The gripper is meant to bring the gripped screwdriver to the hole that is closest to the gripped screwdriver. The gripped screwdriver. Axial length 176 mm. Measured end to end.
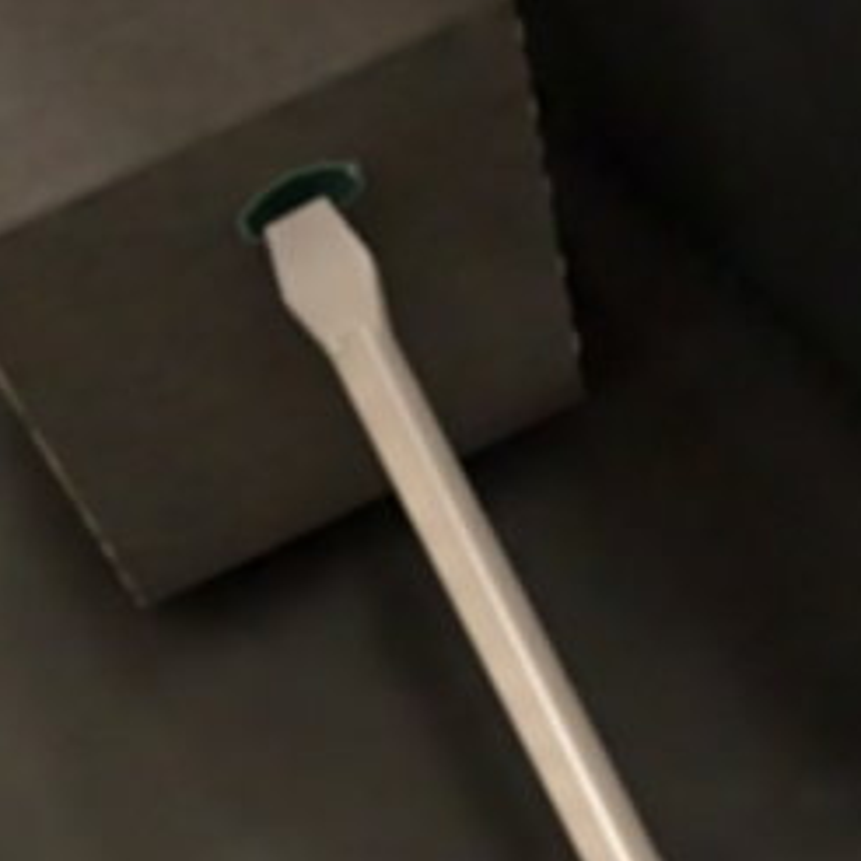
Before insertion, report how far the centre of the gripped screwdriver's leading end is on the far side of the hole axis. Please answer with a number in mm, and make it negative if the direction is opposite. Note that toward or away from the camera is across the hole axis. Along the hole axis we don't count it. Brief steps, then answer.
Leading end at (296, 215), hole at (301, 202)
Gap along the axis ≈ 2.0 mm
Pushed straight in, it lands at (286, 196)
Its miss has a component of 12.2 px towards the camera
Scale that way ≈ 7.7 px/mm
Offset = 12.2 / 7.7 = 1.6 mm
Answer: -1.6
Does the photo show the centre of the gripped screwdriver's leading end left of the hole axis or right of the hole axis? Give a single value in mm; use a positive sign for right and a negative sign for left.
-0.9
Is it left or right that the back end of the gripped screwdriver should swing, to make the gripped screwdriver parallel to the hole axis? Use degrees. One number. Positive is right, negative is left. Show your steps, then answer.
Leading end at (296, 215)
50 mm back along its center line: (560, 737)
If it were straight, that would be at (572, 739)
The difference has a component of 10.0 px left
At about 13.64 px/mm, that's 10.0 / 13.64 = 0.7 mm
Its back end leans asin(0.7 / 50) = 1° that way, so its leading end points right
Answer: 1
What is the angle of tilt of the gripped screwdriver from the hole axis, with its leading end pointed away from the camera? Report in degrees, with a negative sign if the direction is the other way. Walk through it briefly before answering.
If it were straight, the gripped screwdriver would be seen about 55° from end-on
It's seen about 54° from end-on
Its back end leans 55 - 54 = 1° towards the camera, so its leading end points away from the camera
Answer: 1
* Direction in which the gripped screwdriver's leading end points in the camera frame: [-0.43, -0.86, 0.29]
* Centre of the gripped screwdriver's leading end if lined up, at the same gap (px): (311, 221)
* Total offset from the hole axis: 1.8 mm
